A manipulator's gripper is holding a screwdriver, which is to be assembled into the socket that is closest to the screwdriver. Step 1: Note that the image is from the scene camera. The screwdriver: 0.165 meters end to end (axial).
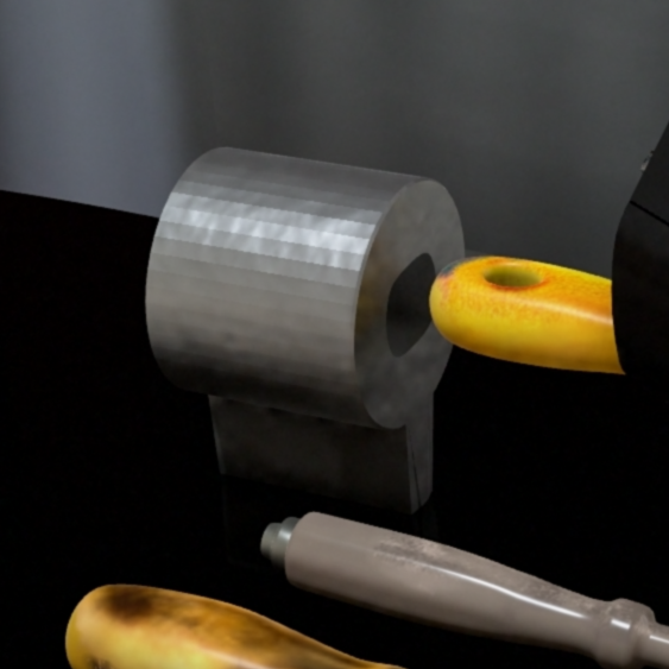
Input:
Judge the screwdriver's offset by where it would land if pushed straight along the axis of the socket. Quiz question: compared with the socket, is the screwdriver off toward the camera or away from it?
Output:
Toward it

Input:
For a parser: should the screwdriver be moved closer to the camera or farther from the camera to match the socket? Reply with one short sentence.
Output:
It should be moved farther from the camera.

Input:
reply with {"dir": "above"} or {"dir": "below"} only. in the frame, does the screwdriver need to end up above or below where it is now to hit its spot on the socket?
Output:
{"dir": "below"}

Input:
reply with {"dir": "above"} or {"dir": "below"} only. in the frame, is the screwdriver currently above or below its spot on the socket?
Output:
{"dir": "above"}
